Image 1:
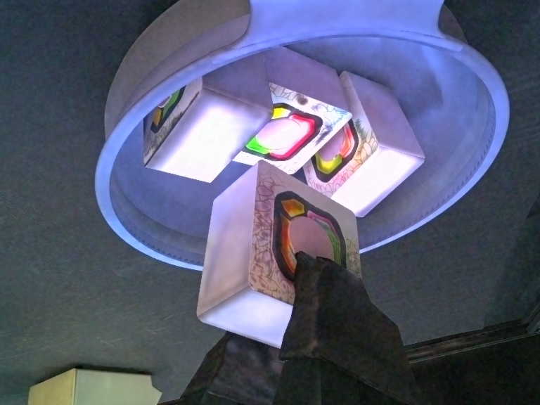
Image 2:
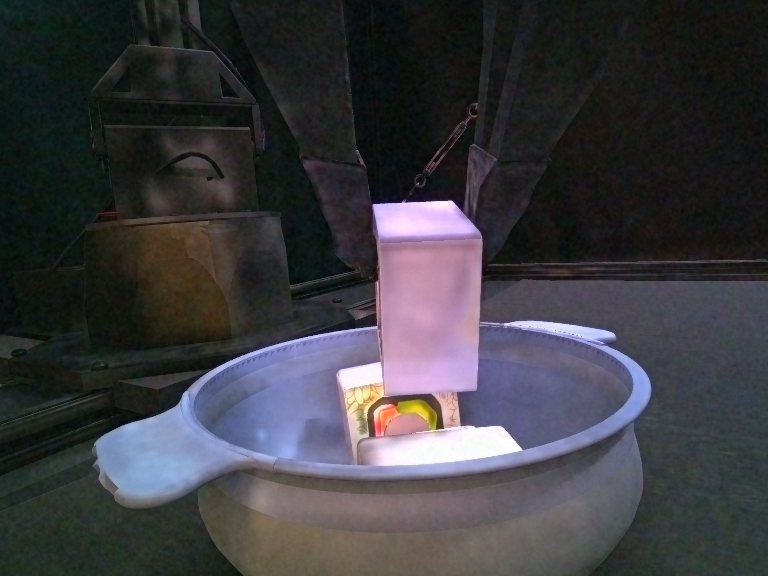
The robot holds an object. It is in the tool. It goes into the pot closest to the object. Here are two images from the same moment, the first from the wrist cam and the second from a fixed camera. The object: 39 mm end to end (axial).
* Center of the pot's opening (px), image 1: (303, 191)
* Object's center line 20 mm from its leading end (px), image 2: (420, 289)
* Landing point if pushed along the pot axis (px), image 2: (422, 374)
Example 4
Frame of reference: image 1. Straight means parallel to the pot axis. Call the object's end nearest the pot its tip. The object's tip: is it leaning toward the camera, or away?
away
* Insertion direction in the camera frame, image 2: [0.08, 0.99, 0.14]
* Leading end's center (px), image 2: (421, 358)
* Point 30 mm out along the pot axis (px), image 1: (326, 282)
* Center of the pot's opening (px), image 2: (408, 369)
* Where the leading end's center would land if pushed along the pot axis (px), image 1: (283, 192)
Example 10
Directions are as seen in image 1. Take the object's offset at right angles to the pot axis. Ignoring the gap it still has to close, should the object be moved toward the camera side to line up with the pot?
No
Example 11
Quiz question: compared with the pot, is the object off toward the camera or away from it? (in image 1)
Toward it
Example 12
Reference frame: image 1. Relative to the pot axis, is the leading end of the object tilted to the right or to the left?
Right
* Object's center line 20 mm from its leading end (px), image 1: (284, 262)
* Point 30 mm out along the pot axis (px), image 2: (400, 263)
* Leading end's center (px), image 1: (285, 204)
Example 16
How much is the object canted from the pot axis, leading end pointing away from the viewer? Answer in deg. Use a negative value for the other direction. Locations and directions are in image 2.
13
